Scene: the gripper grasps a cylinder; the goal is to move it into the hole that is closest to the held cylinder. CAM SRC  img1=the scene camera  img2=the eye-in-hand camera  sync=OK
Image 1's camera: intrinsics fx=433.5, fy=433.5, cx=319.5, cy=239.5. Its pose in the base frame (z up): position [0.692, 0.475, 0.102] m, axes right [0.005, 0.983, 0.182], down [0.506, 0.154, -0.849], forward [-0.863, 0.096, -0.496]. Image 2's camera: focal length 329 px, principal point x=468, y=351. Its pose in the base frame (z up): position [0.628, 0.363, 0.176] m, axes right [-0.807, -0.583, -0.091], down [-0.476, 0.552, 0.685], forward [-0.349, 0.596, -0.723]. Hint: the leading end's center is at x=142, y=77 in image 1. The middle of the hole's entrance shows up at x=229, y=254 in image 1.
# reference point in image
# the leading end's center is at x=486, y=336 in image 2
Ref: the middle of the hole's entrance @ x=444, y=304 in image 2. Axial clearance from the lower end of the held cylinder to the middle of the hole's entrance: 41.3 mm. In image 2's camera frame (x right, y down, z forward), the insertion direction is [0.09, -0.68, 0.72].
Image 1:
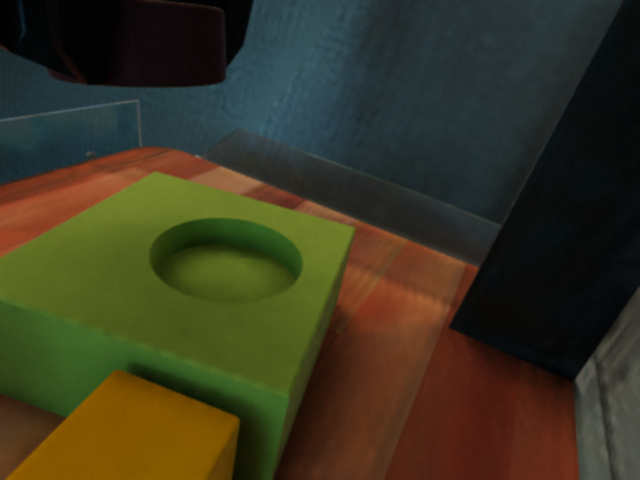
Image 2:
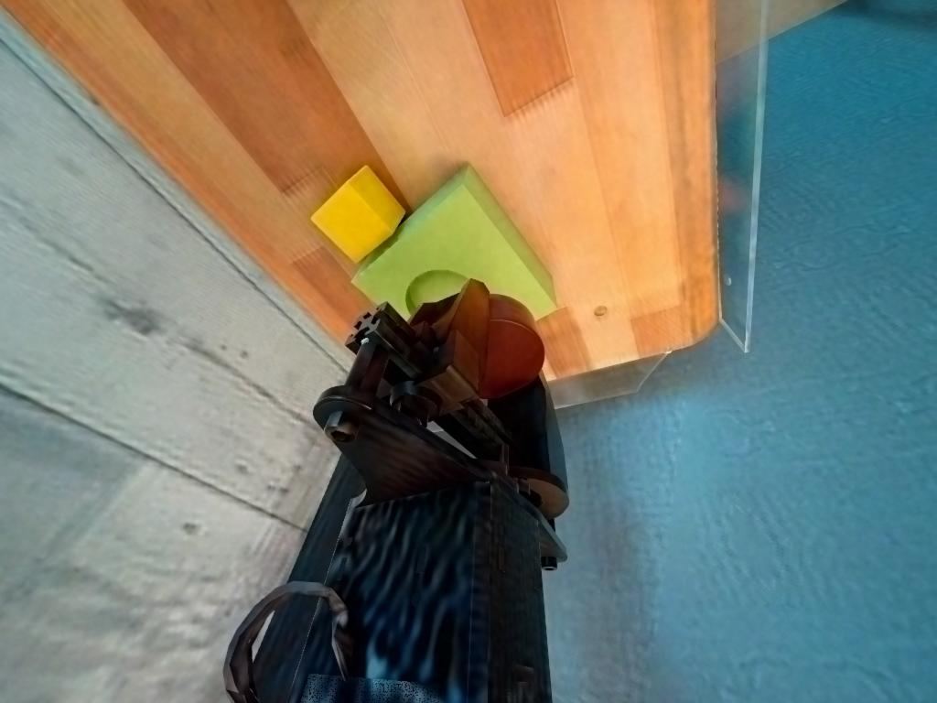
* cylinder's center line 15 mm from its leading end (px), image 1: x=135, y=9
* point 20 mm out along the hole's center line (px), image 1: x=235, y=189
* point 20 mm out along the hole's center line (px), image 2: x=438, y=328
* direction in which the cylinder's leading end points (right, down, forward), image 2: [-0.05, -0.65, 0.76]
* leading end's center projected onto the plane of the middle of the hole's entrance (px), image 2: x=490, y=282
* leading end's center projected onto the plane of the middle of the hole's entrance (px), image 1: x=145, y=222

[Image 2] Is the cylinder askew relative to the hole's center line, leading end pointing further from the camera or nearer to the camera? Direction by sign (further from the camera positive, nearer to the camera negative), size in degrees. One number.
4

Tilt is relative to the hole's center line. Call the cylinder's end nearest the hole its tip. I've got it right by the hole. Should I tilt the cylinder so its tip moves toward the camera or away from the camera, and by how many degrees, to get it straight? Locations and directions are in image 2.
Tip toward the camera, 4°

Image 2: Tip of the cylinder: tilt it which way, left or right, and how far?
7° to the right

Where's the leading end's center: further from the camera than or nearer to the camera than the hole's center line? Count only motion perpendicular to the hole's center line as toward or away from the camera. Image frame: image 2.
nearer

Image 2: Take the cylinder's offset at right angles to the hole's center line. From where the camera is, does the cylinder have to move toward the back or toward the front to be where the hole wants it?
back
